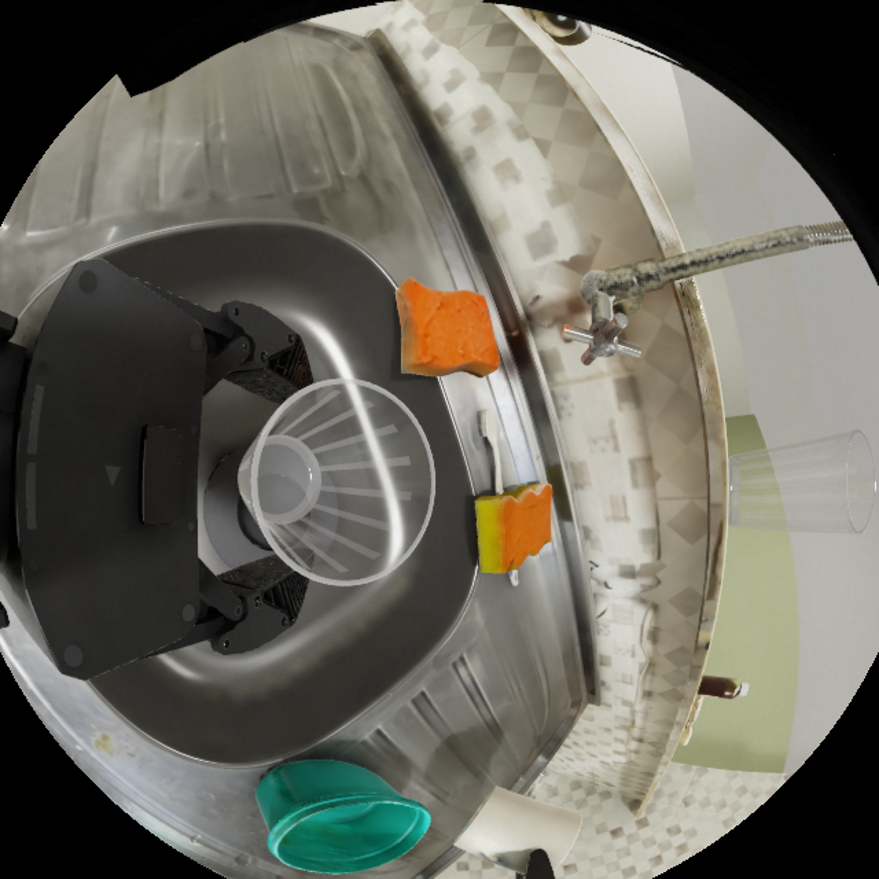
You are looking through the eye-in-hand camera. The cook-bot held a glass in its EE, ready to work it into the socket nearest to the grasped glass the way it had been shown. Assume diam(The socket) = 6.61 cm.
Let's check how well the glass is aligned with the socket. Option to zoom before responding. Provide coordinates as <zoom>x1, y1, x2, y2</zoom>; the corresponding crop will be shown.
<zoom>150, 320, 390, 560</zoom>
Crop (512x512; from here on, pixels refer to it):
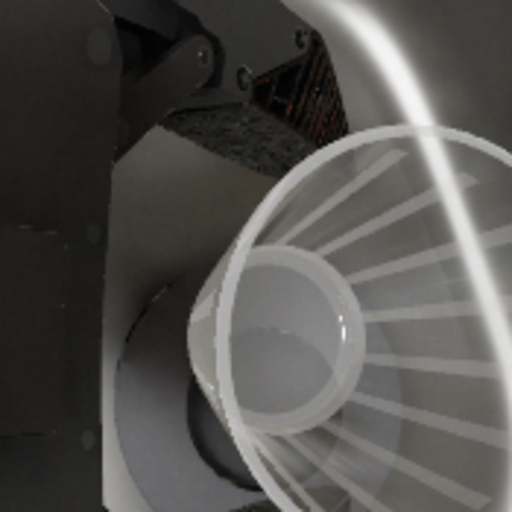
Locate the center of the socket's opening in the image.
[266, 410]
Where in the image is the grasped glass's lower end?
[271, 339]
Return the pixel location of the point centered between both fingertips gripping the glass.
[353, 342]
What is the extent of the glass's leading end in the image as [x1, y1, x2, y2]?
[190, 254, 347, 423]
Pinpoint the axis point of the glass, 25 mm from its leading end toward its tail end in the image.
[290, 340]
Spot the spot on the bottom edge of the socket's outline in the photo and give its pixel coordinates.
[268, 492]
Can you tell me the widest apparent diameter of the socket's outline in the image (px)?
165
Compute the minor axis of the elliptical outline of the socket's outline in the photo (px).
155
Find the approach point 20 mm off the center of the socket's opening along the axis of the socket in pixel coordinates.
[278, 416]
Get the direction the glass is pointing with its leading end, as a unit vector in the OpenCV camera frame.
[-0.68, 0.09, 0.73]
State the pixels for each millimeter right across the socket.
2.4
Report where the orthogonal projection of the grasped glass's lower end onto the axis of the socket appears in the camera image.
[285, 419]
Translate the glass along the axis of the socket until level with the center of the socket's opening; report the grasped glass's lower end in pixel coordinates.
[253, 338]
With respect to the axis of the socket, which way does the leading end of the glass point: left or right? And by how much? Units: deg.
0.9° left
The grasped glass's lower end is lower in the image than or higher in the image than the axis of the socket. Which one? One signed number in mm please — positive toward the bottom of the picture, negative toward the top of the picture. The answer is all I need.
-28.5
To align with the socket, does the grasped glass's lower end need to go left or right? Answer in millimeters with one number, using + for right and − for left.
5.4
